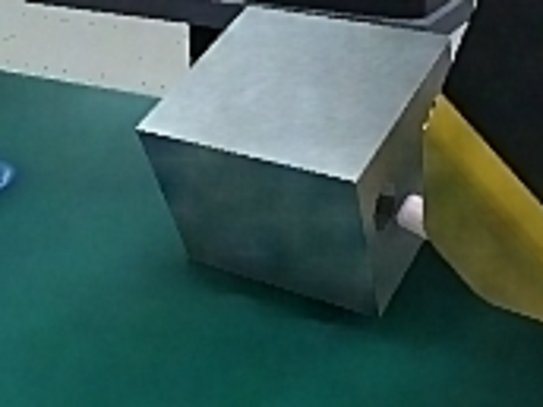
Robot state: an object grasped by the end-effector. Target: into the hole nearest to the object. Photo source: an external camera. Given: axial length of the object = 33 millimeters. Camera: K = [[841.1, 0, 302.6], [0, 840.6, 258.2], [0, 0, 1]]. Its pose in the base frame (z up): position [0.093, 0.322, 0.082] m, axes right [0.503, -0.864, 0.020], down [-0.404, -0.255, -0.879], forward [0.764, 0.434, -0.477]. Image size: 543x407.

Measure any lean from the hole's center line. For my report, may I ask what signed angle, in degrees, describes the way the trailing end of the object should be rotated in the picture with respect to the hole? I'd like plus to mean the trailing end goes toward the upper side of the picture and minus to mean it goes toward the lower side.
+13.5°

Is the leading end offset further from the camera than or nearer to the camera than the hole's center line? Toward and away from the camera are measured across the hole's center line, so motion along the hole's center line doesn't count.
Nearer

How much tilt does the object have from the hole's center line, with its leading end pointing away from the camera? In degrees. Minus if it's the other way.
-6.2

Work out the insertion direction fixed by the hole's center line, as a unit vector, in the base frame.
[0.00, 1.00, 0.00]

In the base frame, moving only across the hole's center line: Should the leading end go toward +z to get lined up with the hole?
No

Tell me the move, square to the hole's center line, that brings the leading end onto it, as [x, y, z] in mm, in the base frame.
[3.4, 0.0, -2.4]

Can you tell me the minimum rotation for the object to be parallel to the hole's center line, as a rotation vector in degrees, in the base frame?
[-15, 0, 1]

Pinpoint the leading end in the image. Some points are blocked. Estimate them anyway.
(404, 207)

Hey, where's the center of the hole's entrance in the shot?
(384, 206)

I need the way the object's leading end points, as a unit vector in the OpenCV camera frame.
[-0.83, -0.48, 0.31]

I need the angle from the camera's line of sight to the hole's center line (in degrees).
68.7 degrees

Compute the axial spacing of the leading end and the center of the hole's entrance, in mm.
4.9 mm

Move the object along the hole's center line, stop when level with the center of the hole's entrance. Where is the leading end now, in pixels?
(376, 200)
